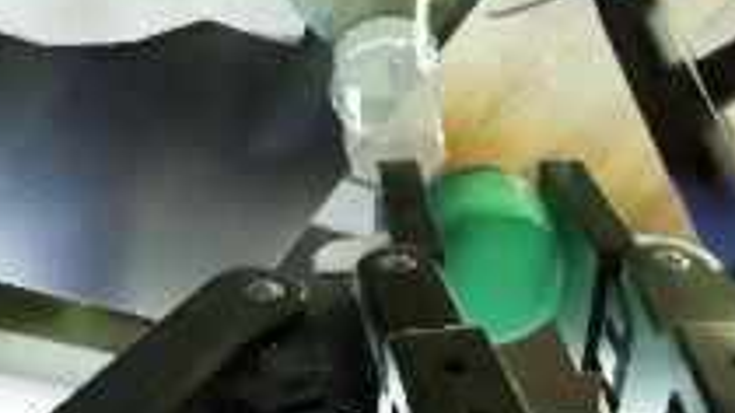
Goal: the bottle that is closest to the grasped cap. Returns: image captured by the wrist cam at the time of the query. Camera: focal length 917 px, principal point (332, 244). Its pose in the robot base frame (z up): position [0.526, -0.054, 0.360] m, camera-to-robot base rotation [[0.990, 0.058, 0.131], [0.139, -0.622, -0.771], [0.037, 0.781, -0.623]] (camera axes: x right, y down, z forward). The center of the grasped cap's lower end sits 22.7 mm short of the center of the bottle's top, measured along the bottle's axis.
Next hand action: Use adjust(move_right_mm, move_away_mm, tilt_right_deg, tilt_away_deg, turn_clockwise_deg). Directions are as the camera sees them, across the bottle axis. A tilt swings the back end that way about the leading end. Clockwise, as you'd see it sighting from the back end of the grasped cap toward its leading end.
adjust(-13.0, 1.3, -3, 22, 0)
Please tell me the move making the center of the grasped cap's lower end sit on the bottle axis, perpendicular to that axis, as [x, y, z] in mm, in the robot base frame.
[-11.9, -5.4, 0.0]
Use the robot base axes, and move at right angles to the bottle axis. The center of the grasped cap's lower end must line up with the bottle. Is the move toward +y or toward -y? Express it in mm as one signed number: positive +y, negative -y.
-5.4
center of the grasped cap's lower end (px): (475, 226)
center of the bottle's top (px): (397, 154)
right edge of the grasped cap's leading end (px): (543, 215)
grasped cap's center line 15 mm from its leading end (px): (488, 267)
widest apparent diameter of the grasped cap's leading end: 138 px
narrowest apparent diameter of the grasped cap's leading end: 118 px
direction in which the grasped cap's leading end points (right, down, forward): [-0.02, -0.49, 0.87]
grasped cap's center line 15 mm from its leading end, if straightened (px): (486, 292)
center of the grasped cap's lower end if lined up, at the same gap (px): (406, 240)
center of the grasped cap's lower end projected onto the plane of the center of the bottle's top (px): (460, 140)
